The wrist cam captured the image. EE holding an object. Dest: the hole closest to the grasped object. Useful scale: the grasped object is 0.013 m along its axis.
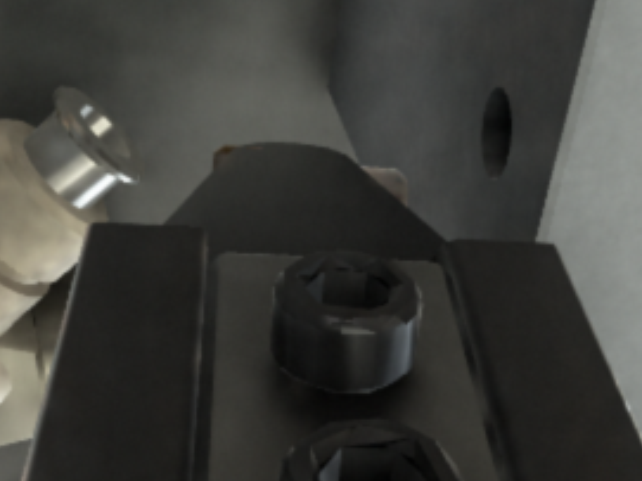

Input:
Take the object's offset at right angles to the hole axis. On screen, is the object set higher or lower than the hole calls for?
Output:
lower
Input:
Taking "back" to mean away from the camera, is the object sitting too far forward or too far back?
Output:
too far back
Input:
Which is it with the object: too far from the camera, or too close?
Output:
Too far from the camera, 10 mm.
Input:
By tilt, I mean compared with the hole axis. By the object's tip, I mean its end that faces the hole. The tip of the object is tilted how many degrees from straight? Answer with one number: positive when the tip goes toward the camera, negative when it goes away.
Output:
+11.7°
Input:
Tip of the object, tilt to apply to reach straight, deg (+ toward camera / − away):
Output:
-11.7°
